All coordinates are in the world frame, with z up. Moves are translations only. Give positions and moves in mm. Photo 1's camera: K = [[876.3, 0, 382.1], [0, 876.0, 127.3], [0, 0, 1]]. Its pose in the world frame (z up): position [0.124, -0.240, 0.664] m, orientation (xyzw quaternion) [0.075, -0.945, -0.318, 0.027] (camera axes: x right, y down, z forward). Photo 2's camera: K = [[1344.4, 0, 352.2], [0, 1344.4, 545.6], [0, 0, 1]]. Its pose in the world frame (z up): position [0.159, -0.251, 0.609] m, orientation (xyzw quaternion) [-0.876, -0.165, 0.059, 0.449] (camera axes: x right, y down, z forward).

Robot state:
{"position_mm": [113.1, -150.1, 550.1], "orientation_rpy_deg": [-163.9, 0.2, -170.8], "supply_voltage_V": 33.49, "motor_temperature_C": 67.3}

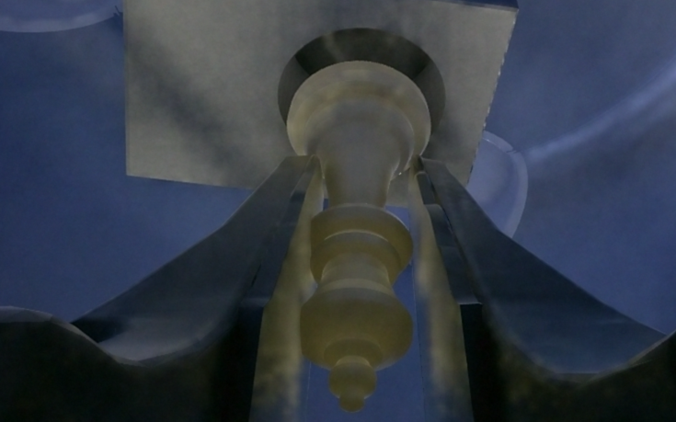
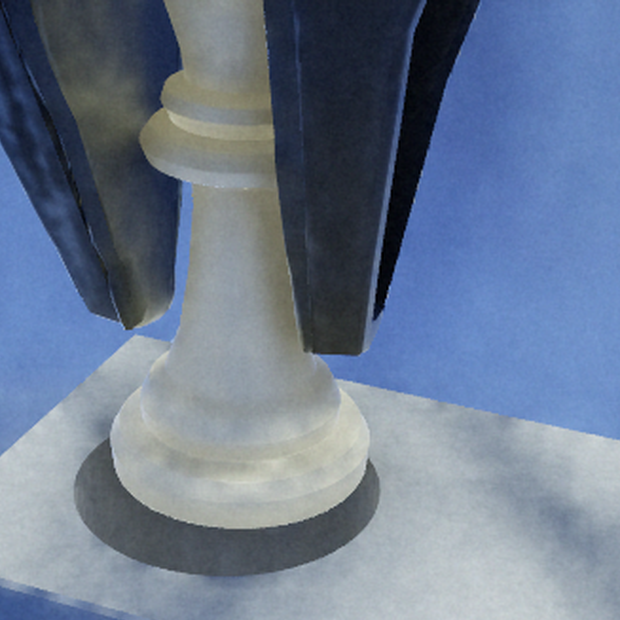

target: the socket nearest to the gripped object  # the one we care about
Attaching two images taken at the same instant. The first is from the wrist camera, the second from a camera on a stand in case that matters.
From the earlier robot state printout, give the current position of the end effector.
[113.1, -150.1, 550.1]
